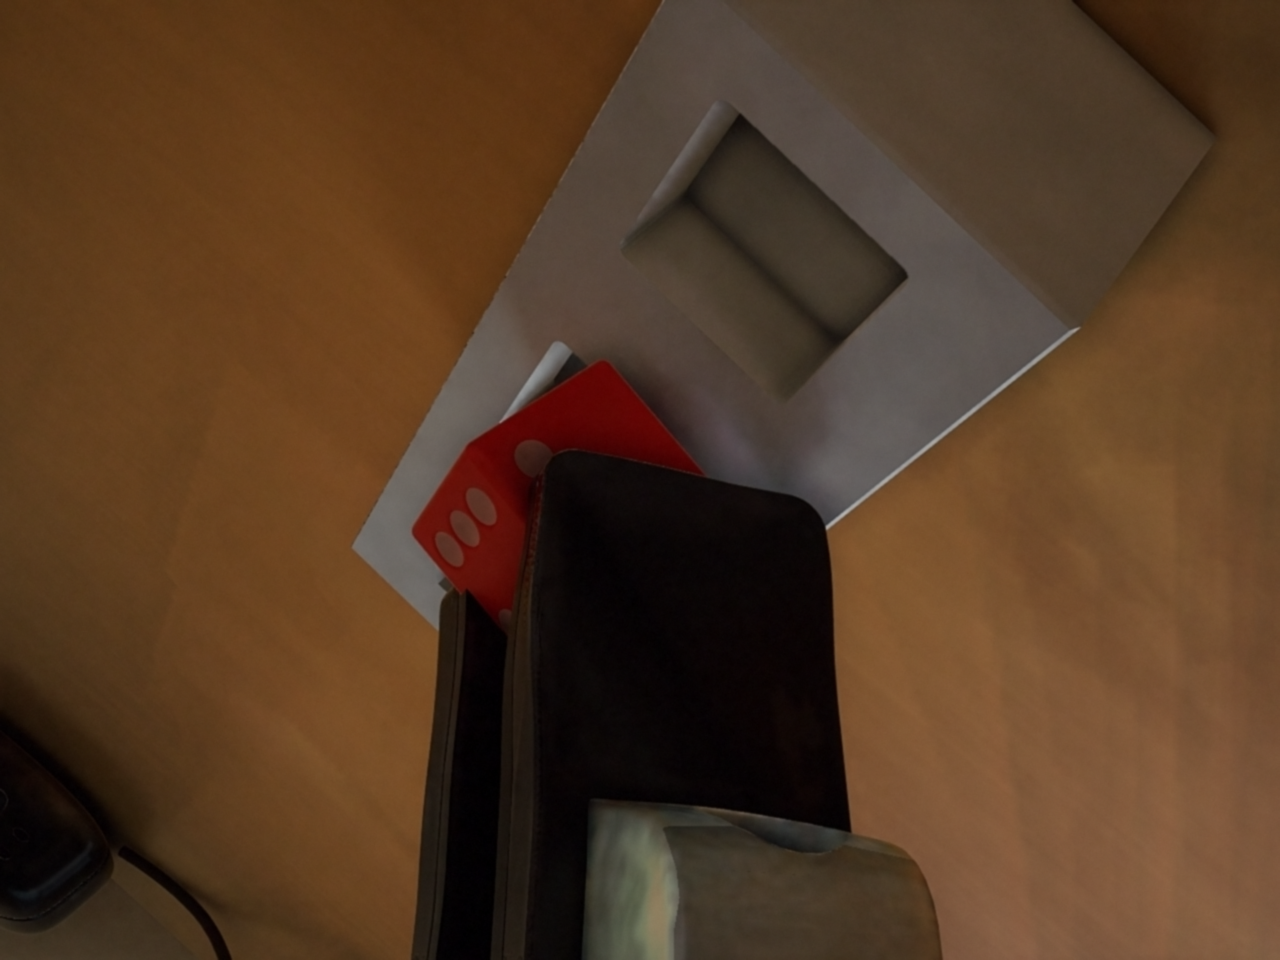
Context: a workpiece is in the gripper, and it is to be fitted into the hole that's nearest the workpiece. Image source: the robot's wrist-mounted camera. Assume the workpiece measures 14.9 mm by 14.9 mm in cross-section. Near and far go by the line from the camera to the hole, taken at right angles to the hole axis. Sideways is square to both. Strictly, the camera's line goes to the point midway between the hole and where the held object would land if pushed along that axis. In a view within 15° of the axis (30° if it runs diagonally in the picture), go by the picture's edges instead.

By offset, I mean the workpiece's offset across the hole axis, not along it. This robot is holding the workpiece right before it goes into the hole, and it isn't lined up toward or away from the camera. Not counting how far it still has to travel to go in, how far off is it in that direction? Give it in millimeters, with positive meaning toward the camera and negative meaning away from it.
+7 mm
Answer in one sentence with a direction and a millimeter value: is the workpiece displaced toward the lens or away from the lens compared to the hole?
It is displaced 7 mm toward the lens.
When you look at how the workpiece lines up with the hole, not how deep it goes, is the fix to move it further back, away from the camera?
Yes
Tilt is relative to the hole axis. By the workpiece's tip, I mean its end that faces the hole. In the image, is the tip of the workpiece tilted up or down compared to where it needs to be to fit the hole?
down
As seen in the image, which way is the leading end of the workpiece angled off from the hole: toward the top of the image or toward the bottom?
bottom
